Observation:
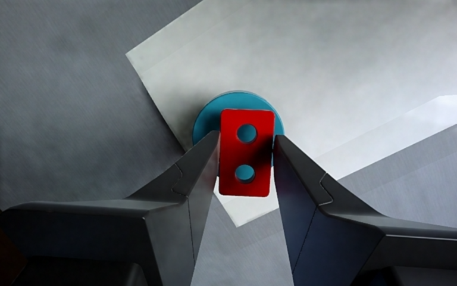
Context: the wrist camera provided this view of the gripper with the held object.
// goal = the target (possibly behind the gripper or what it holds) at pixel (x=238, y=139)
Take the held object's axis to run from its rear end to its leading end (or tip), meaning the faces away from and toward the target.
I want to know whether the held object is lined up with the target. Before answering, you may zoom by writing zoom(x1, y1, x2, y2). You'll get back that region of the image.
zoom(110, 40, 330, 260)
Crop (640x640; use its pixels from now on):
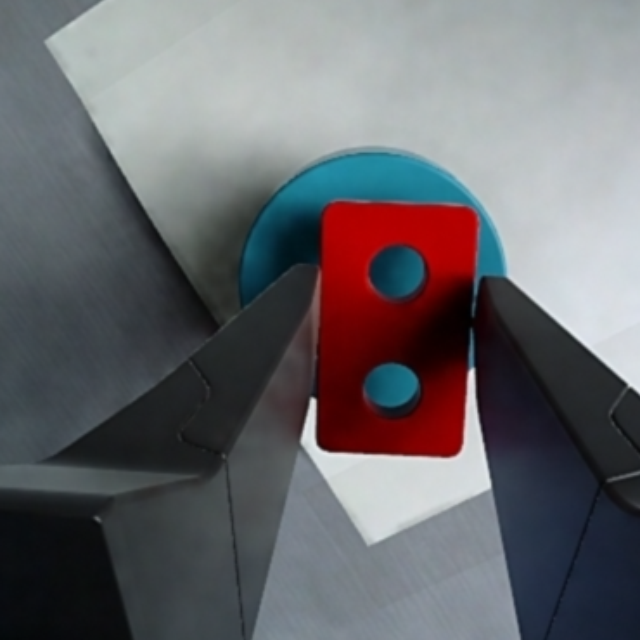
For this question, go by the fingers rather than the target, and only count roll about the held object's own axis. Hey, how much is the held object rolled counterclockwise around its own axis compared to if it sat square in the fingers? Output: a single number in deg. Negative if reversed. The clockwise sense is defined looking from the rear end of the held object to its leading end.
1
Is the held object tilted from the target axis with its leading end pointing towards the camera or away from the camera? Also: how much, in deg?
Away, 7°
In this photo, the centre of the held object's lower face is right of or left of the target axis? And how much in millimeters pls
Right, 3.3 mm
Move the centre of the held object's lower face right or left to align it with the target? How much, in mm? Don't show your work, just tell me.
Left, 3.3 mm
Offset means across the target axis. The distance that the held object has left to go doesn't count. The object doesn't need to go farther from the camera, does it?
No, it doesn't.
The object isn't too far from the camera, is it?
Yes, it is.
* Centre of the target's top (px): [372, 290]
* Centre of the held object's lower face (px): [392, 325]
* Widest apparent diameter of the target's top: 271 px
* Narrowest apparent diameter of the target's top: 259 px
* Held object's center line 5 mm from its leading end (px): [393, 331]
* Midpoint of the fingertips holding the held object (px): [390, 297]
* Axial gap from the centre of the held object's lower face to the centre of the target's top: 11.1 mm
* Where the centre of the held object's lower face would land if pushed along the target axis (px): [390, 305]
